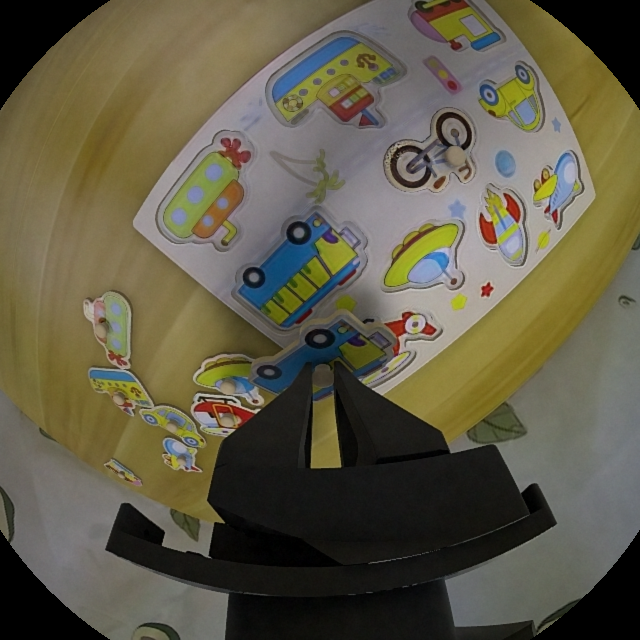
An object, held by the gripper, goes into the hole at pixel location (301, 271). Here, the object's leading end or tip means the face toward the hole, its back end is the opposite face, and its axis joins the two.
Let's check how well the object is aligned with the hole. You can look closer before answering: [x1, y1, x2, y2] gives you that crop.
[130, 130, 440, 440]
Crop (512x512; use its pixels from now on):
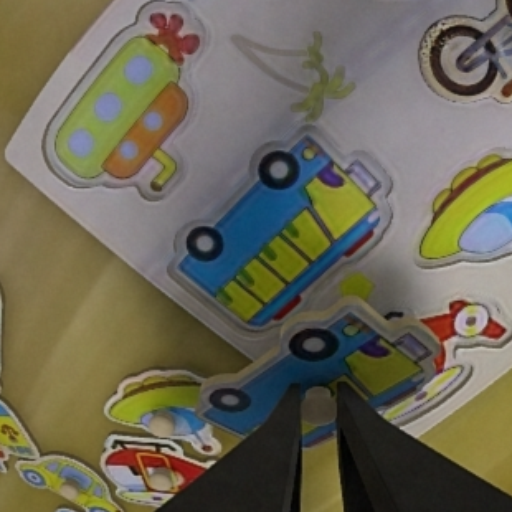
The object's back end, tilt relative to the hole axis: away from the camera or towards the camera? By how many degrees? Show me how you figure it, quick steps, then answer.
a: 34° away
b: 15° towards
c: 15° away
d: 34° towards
If it were straight, the object would be seen about 38° from end-on
It's seen about 53° from end-on
Its back end leans 53 - 38 = 15° away from the camera, so its leading end points towards the camera
Final answer: c
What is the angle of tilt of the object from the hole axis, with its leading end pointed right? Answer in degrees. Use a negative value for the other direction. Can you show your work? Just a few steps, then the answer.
Leading end at (316, 383)
10 mm back along its center line: (317, 409)
If it were straight, that would be at (318, 403)
The difference has a component of 0.8 px left
At about 3.34 px/mm, that's 0.8 / 3.34 = 0.2 mm
Its back end leans asin(0.2 / 10) = 1° that way, so its leading end points right
Final answer: 1
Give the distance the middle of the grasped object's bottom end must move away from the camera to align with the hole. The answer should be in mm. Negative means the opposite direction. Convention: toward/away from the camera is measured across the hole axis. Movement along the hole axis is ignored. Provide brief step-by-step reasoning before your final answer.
Leading end at (316, 383), hole at (282, 234)
Gap along the axis ≈ 32.3 mm
Pushed straight in, it lands at (310, 331)
Its miss has a component of 98.9 px away from the camera
Scale that way ≈ 2.54 px/mm
Offset = 98.9 / 2.54 = 38.9 mm
Final answer: -38.9
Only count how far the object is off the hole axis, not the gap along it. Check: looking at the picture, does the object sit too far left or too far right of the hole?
Too far right
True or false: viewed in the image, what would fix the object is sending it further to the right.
False
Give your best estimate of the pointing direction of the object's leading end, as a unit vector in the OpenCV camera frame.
[-0.04, -0.69, 0.73]
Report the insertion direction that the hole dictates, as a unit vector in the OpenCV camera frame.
[-0.06, -0.47, 0.88]
